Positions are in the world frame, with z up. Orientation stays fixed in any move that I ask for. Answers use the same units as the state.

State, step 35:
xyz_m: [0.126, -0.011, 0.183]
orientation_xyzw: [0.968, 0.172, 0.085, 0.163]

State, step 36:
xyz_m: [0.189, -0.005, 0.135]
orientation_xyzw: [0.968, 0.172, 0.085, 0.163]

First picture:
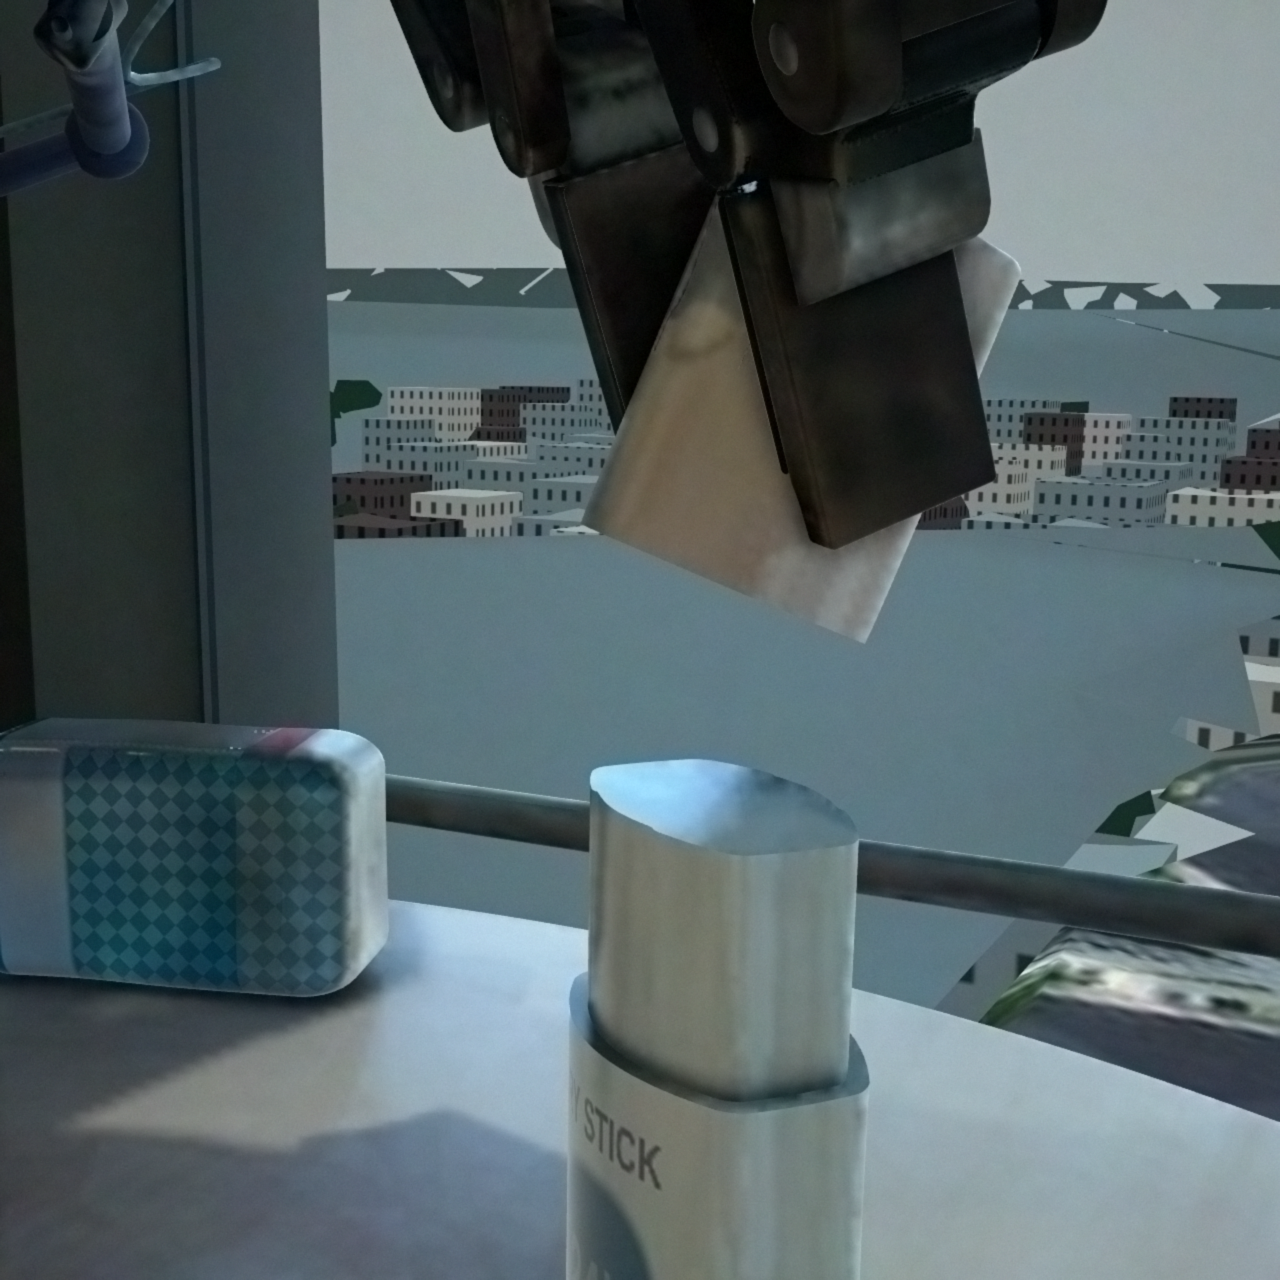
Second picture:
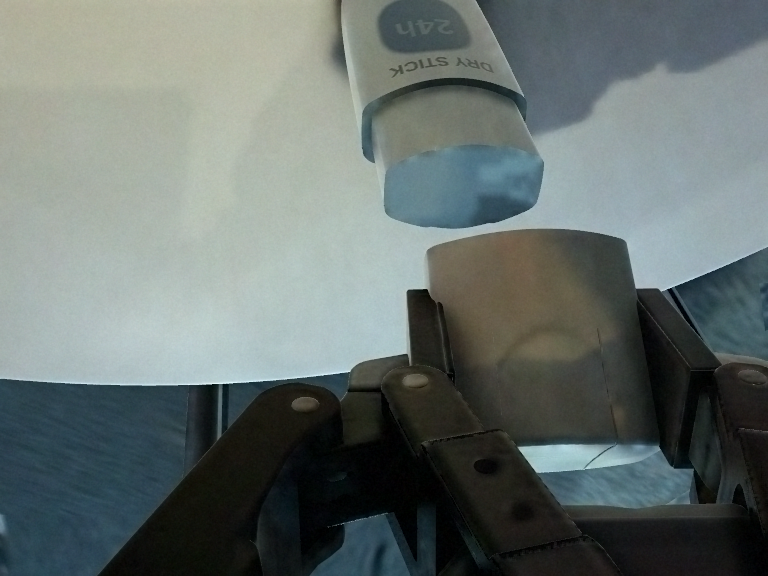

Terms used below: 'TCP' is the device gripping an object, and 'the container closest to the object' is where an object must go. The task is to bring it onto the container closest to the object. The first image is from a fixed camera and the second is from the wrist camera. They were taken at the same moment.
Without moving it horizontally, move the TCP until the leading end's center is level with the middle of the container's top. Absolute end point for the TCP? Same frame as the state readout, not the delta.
[0.189, -0.005, 0.111]
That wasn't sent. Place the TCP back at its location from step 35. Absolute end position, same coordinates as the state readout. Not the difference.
[0.126, -0.011, 0.183]
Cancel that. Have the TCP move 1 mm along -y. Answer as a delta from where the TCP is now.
[0.000, -0.001, 0.000]
